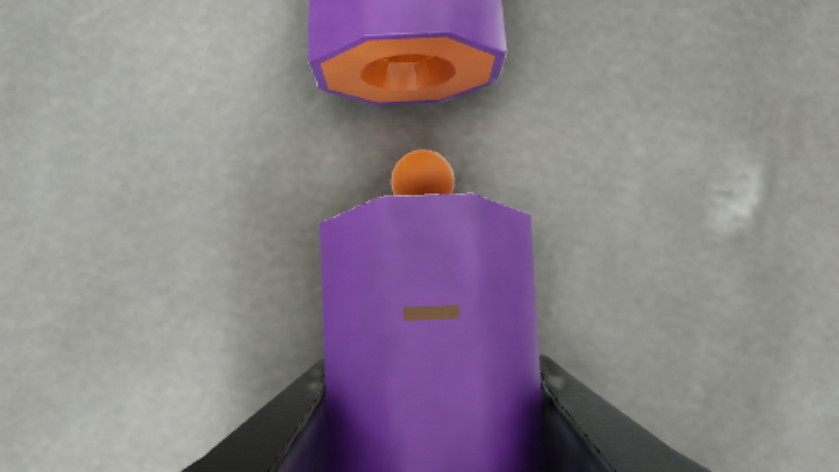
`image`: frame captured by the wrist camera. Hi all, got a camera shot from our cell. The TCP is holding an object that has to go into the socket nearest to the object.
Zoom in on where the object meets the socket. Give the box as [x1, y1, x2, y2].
[200, 42, 630, 472]
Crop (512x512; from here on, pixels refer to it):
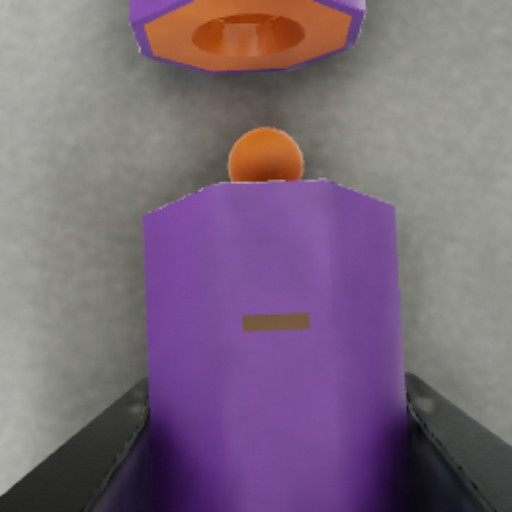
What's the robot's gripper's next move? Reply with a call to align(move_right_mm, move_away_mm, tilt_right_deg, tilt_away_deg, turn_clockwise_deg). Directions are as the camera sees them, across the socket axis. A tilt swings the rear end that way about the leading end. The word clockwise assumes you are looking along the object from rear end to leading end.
align(-1.6, 0.7, 0, 11, 0)
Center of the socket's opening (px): [248, 35]
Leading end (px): [264, 131]
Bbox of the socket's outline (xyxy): [193, 14, 302, 54]
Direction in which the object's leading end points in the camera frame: [-0.04, -0.94, 0.34]
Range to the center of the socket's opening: 14.2 cm
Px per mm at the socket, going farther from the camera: 2.4
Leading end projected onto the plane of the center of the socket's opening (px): [259, 33]
